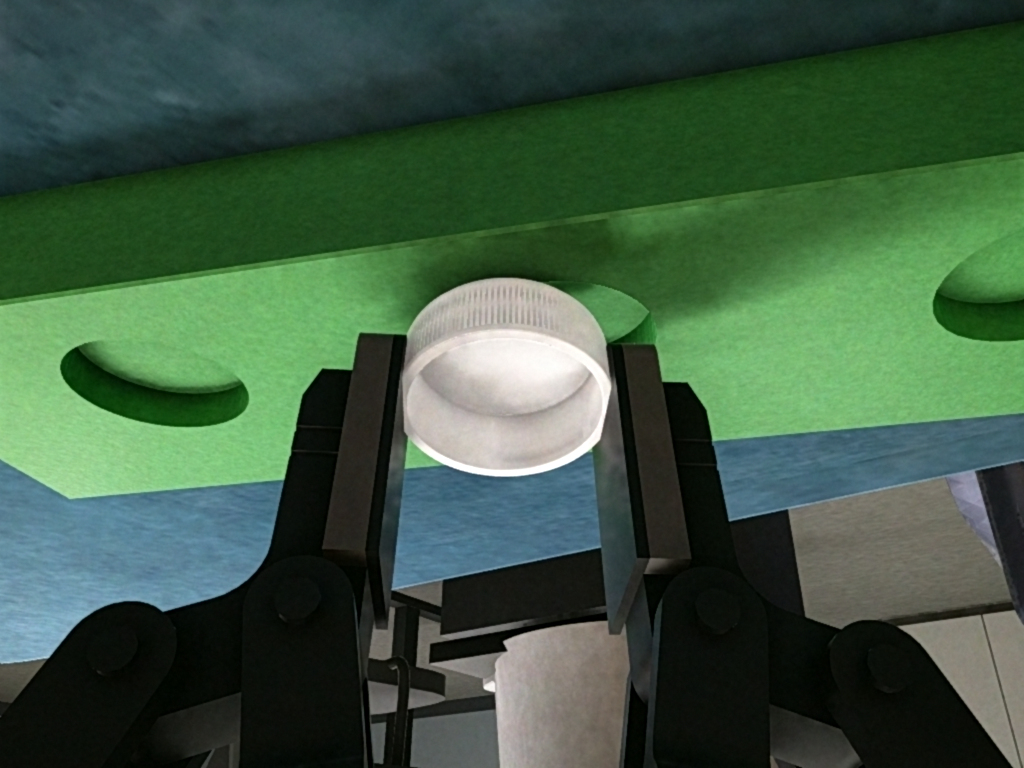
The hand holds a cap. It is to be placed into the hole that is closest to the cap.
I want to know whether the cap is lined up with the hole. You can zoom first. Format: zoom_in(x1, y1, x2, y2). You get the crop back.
zoom_in(180, 40, 800, 660)
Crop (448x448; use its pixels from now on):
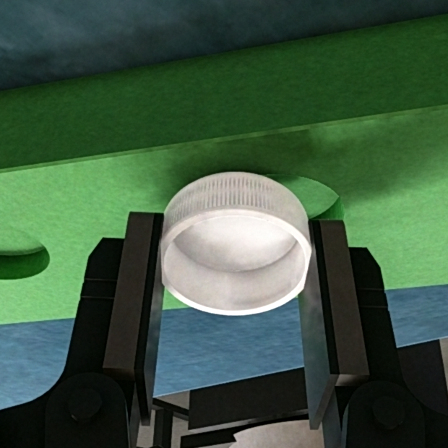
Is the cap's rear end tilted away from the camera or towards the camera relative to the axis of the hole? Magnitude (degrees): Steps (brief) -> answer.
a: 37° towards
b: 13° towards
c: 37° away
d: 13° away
Leading end at (235, 222)
10 mm back along its center line: (235, 255)
If it were straight, that would be at (234, 262)
The difference has a component of 5.4 px towards the camera
At about 2.32 px/mm, that's 5.4 / 2.32 = 2.3 mm
Its rear end leans asin(2.3 / 10) = 13° that way, so its leading end points away from the camera
=> b
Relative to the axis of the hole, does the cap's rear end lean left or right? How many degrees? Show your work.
Leading end at (235, 222)
10 mm back along its center line: (235, 255)
If it were straight, that would be at (234, 262)
The difference has a component of 0.9 px right
At about 4.77 px/mm, that's 0.9 / 4.77 = 0.2 mm
Its rear end leans asin(0.2 / 10) = 1° that way, so its leading end points left
=> Right, 1°
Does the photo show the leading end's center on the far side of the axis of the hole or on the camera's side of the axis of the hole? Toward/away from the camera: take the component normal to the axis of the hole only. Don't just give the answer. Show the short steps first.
Leading end at (235, 222), hole at (273, 216)
Gap along the axis ≈ 6.2 mm
Pushed straight in, it lands at (235, 198)
Its miss has a component of 18.2 px towards the camera
Scale that way ≈ 2.43 px/mm
Offset = 18.2 / 2.43 = 7.5 mm
=> Camera's side
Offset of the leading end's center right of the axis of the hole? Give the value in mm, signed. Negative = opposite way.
-8.6
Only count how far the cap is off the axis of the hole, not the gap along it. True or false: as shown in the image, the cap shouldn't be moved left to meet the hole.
True
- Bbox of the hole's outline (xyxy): [202, 174, 344, 251]
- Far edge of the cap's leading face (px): (237, 269)
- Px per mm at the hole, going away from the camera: 2.3
